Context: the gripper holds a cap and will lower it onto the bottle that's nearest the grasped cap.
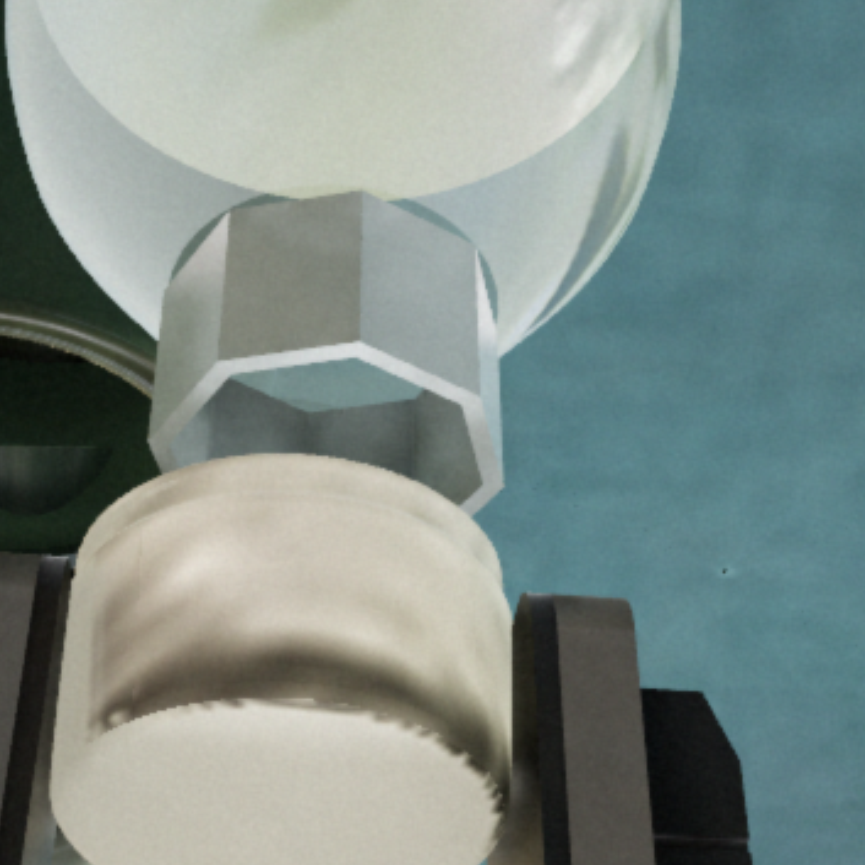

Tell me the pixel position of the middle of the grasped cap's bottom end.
(289, 582)
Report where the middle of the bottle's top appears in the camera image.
(327, 465)
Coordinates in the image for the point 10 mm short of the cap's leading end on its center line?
(284, 704)
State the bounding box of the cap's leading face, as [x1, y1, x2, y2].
[76, 450, 502, 695]
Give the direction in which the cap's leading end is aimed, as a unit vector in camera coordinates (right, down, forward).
[0.02, -0.77, 0.64]
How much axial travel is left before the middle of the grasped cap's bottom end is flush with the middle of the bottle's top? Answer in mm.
7.5 mm
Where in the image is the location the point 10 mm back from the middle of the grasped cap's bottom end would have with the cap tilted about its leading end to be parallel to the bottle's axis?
(283, 700)
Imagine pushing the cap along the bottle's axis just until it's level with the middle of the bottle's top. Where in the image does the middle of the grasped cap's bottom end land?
(293, 499)
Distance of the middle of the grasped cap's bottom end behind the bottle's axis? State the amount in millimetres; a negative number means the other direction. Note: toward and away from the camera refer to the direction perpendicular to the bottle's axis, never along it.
+4.0
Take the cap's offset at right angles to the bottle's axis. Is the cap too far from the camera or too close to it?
Too far from the camera, by 4.0 mm.
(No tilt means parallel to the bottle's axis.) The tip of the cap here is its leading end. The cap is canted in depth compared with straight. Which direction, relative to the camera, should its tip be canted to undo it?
Away from the camera
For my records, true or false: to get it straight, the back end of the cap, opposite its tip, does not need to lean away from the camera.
True
